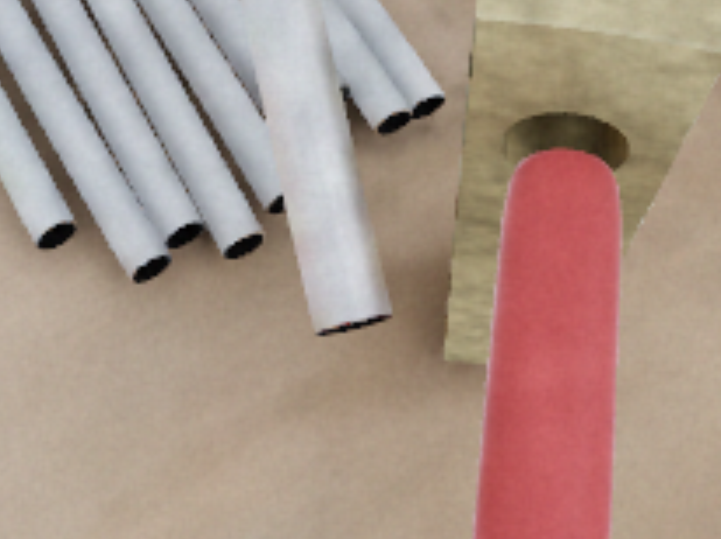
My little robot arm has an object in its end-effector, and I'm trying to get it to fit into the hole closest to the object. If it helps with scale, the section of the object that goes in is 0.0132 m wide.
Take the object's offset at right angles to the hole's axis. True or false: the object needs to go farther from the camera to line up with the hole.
True

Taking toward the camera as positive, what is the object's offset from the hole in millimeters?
5.5 mm

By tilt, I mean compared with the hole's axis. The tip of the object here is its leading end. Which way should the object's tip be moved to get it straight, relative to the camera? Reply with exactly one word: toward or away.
toward
